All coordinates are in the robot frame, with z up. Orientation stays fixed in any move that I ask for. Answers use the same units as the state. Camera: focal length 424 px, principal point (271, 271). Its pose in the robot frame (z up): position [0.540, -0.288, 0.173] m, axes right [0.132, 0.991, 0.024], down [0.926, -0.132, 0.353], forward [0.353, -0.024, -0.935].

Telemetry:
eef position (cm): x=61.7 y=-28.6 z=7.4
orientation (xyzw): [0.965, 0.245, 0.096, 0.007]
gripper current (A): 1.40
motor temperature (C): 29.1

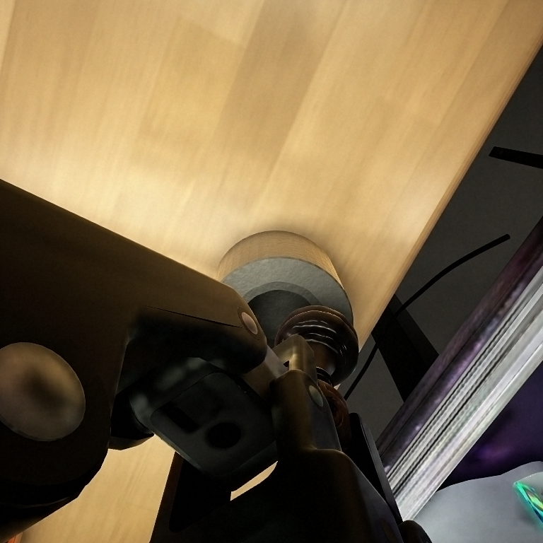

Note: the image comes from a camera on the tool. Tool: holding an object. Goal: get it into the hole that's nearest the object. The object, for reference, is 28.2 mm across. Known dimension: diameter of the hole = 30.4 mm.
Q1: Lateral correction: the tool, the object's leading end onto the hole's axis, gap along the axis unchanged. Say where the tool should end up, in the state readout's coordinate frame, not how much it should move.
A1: x=61.5 y=-29.9 z=7.4
